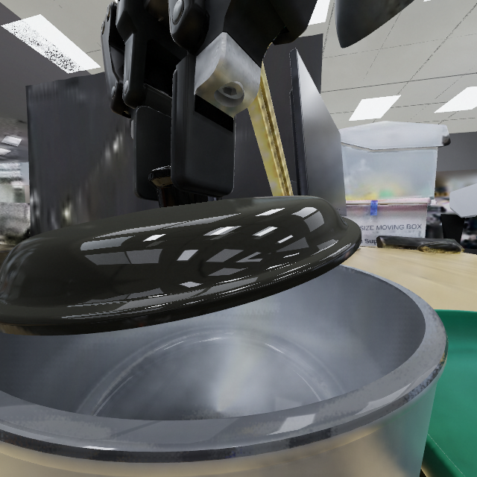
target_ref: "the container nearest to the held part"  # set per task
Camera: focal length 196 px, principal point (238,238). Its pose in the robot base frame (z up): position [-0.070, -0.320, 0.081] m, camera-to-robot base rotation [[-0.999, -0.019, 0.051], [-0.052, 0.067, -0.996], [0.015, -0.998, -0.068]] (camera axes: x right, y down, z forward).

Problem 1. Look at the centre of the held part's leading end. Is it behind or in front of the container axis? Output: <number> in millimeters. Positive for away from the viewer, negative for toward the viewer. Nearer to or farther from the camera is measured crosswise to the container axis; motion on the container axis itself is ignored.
11
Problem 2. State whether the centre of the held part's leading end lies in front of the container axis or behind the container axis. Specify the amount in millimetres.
11 mm behind
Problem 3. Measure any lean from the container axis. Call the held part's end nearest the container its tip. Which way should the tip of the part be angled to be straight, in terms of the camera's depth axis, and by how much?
Toward the camera, 7°
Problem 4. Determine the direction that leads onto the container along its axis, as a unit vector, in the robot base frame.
[0.00, 0.00, -1.00]
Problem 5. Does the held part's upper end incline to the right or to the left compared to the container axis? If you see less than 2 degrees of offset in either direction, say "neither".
left
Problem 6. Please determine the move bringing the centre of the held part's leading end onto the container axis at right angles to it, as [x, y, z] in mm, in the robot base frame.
[-11.3, 9.1, 0.0]
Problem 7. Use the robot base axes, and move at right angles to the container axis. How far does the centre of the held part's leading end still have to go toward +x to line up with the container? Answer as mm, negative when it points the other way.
-11
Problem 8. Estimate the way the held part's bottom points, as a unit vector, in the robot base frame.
[-0.13, -0.15, -0.98]
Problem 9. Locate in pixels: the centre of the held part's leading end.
(197,237)
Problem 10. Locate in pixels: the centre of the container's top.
(220,271)
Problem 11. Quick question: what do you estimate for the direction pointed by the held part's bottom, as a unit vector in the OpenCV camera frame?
[0.13, 0.97, 0.21]
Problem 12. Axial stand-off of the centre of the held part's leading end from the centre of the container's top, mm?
13 mm
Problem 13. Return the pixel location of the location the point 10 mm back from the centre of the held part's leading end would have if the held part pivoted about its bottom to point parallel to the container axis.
(197,214)
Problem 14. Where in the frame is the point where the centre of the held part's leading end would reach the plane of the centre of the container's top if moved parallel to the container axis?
(197,266)
